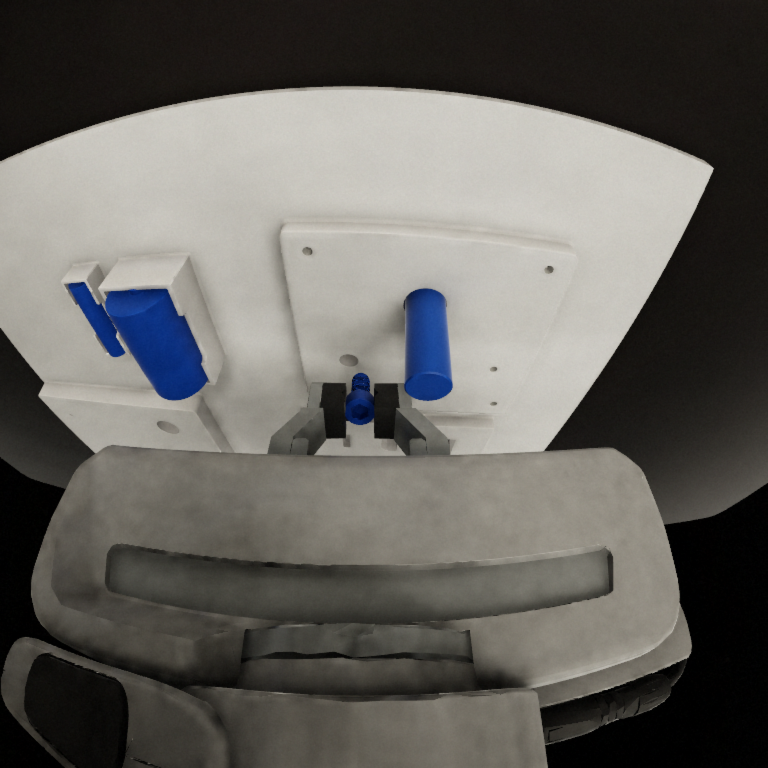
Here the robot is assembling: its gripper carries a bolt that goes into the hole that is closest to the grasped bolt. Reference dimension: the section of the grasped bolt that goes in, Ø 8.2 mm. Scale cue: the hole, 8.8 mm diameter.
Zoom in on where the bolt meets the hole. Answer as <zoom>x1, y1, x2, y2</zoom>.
<zoom>290, 320, 430, 460</zoom>
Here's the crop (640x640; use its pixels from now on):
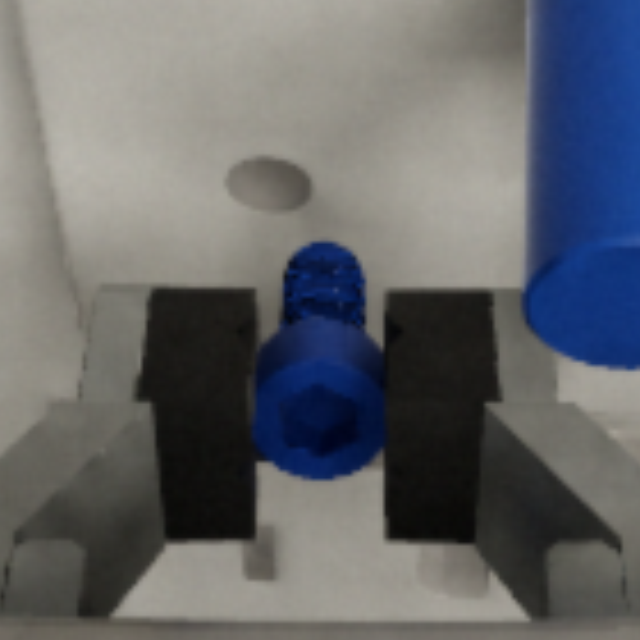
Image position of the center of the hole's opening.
[268, 187]
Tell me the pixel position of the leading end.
[324, 277]
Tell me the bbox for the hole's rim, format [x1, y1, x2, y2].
[226, 158, 311, 214]
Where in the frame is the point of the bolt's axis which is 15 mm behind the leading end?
[321, 350]
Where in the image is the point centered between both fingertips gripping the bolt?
[321, 331]
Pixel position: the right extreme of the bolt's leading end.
[364, 281]
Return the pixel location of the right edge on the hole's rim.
[312, 191]
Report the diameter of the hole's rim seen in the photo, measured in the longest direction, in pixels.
86 px
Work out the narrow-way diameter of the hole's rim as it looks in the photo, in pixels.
55 px
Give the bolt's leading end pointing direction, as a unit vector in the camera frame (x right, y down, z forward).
[-0.04, -0.47, 0.88]
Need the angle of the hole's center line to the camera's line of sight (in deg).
50 deg
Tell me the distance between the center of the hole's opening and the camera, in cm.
18.7 cm
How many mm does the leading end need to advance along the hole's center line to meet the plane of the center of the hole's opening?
8 mm
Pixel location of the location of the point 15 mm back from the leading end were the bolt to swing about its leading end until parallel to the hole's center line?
[312, 400]
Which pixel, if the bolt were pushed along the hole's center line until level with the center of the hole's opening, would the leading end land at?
[330, 217]
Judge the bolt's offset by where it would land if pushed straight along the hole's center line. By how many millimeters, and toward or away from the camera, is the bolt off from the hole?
4 mm away from the camera.
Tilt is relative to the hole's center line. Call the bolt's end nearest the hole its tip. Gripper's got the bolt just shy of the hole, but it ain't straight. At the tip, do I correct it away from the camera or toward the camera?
Toward
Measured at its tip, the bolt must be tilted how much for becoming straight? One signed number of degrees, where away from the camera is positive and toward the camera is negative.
-26°
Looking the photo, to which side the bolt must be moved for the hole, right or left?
Left
